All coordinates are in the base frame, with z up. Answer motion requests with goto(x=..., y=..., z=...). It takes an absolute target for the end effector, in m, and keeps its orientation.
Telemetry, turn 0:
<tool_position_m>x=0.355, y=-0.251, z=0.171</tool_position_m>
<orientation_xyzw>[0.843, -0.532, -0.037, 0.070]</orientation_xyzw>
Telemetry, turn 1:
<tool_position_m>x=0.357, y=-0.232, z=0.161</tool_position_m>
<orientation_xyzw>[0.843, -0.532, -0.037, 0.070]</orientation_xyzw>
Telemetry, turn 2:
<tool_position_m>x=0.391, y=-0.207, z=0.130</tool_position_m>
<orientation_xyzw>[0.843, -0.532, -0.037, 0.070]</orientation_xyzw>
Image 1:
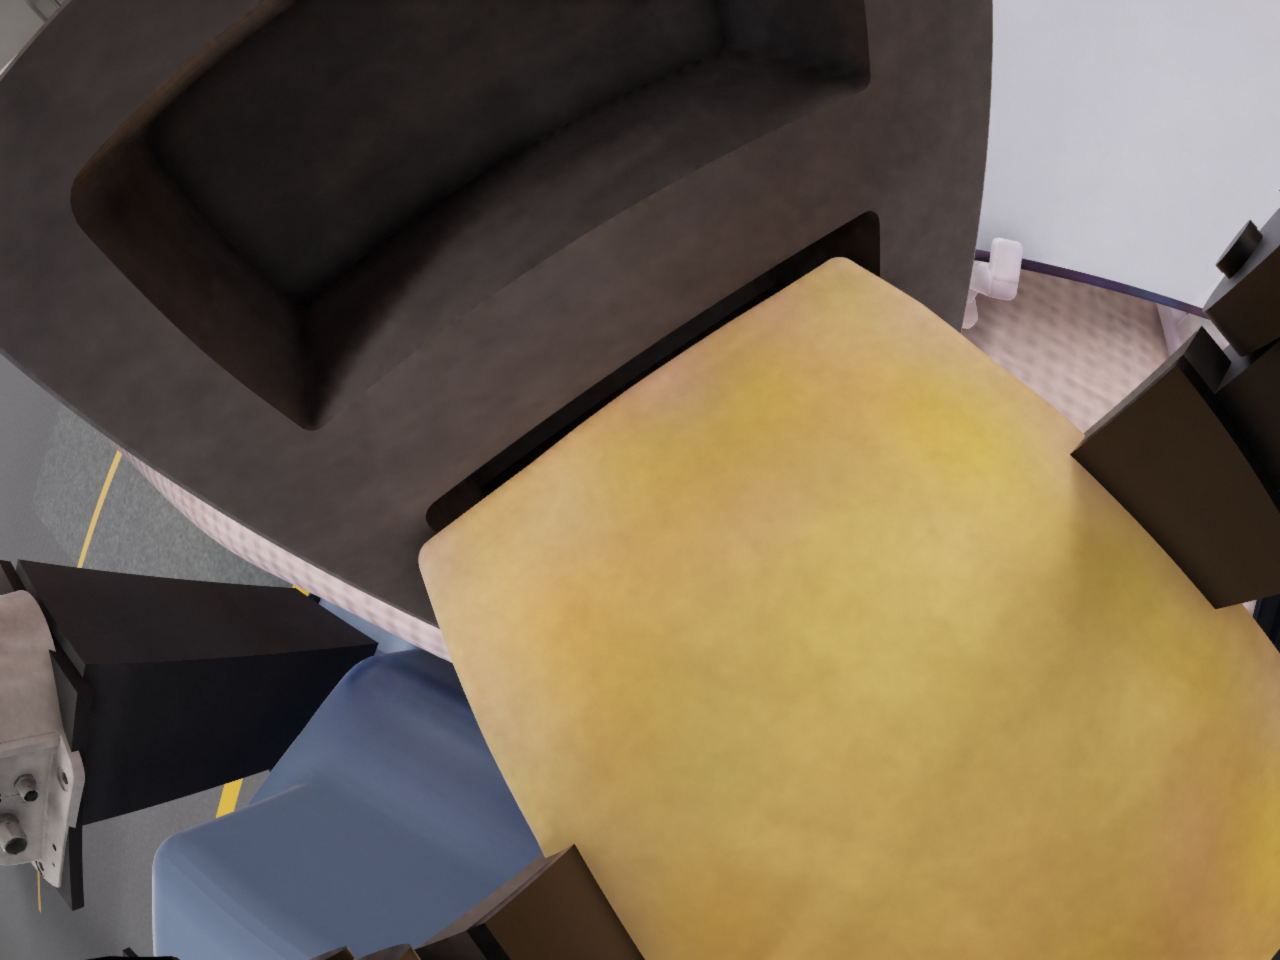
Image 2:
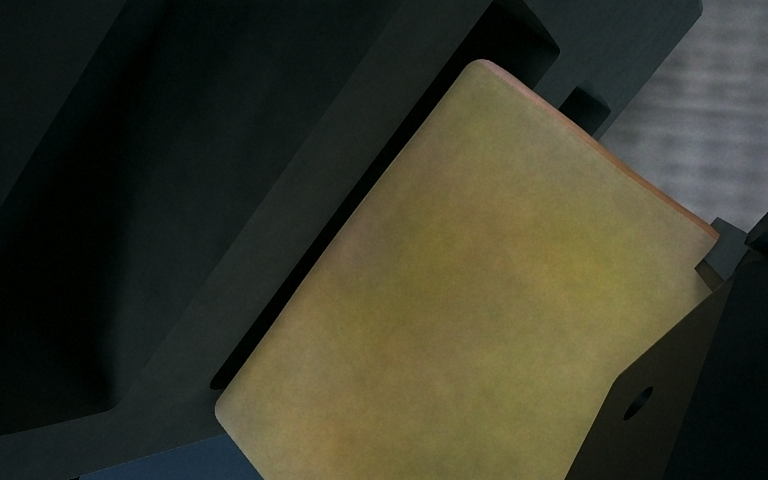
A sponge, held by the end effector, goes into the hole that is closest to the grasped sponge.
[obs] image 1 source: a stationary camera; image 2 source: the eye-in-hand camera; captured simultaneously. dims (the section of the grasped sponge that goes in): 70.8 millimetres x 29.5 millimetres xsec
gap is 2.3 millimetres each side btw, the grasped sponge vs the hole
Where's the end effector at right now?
x=0.391, y=-0.207, z=0.130

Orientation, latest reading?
[0.843, -0.532, -0.037, 0.070]

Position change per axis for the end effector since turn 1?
x=0.034, y=0.025, z=-0.031

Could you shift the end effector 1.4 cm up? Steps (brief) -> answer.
Now at x=0.391, y=-0.207, z=0.130
Move by x=0.000, y=0.000, z=0.014
x: 0.391 + 0.000 = 0.391
y: -0.207 + 0.000 = -0.207
z: 0.130 + 0.014 = 0.144
Answer: goto(x=0.391, y=-0.207, z=0.144)
